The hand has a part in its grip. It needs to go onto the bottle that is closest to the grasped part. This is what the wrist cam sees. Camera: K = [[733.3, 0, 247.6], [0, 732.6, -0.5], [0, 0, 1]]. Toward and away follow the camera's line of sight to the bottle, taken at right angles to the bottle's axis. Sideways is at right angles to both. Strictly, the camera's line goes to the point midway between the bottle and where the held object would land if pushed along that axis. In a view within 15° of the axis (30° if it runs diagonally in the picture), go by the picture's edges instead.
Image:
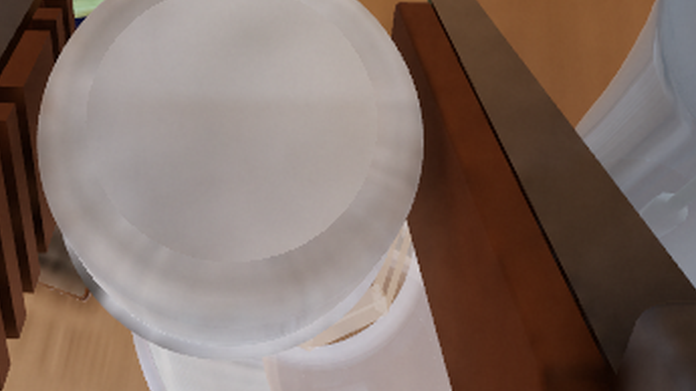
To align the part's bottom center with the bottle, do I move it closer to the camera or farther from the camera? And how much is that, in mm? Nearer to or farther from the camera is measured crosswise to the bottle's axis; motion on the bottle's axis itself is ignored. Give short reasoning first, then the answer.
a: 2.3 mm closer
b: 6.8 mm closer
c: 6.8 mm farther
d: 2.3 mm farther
Bottom at (229, 175), bottle at (291, 207)
Gap along the axis ≈ 11.1 mm
Pushed straight on, it lands at (250, 206)
Its miss has a component of 22.4 px farther from the camera
Scale that way ≈ 9.58 px/mm
Offset = 22.4 / 9.58 = 2.3 mm
So: a
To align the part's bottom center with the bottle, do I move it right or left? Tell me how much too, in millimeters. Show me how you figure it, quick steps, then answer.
Bottom at (229, 175), bottle at (291, 207)
Gap along the axis ≈ 11.1 mm
Pushed straight on, it lands at (250, 206)
Its miss has a component of 34.4 px left
Scale that way ≈ 9.76 px/mm
Offset = 34.4 / 9.76 = 3.5 mm
So: 3.5 mm right
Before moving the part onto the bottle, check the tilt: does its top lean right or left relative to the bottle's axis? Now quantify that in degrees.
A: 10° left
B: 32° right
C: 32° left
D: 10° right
D
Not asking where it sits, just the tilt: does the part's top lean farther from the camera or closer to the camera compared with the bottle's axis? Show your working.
Bottom at (229, 175)
10 mm back along its center line: (231, 141)
If it were straight, that would be at (204, 139)
The difference has a component of 14.5 px closer to the camera
At about 11.75 px/mm, that's 14.5 / 11.75 = 1.2 mm
Its top leans asin(1.2 / 10) = 7° that way, so its bottom points farther from the camera
So: closer
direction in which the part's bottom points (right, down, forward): [-0.03, 0.48, 0.88]
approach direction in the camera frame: [0.18, 0.49, 0.85]
